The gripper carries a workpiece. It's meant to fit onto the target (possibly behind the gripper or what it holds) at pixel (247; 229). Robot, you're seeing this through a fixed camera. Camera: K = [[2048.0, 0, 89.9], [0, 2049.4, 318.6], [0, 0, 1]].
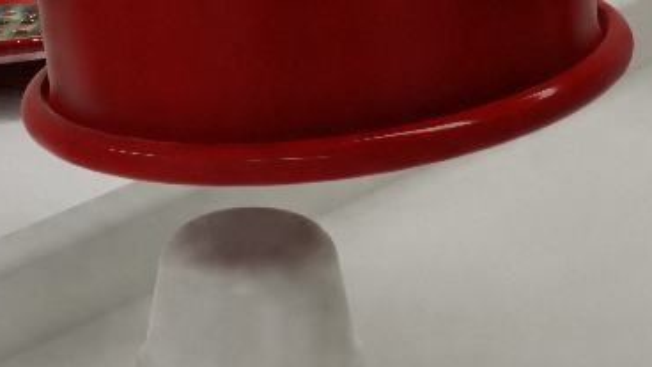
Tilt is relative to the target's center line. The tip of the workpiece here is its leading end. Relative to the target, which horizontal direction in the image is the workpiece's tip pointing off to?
Right
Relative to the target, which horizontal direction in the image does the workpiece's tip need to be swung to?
Left
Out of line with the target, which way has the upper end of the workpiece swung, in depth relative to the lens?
Away from the lens
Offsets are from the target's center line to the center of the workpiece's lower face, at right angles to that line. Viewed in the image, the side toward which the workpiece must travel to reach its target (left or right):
Left
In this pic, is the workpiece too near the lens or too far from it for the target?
Too near
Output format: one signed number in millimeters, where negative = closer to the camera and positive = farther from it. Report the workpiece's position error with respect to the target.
-2
